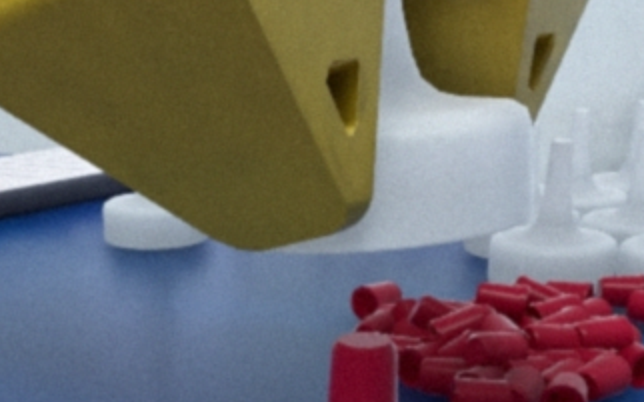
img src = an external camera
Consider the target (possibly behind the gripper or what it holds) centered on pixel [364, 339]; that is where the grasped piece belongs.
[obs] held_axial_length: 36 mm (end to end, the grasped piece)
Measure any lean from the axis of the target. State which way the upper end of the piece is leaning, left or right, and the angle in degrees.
Left, 5 degrees
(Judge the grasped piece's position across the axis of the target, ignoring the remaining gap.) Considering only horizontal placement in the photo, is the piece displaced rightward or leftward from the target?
It's displaced rightward.
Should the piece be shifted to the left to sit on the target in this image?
Yes
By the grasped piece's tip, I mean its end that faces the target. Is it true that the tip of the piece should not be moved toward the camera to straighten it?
Yes
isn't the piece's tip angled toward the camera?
yes
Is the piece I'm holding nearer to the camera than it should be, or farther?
It's farther than it should be.
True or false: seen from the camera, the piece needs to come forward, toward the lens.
True
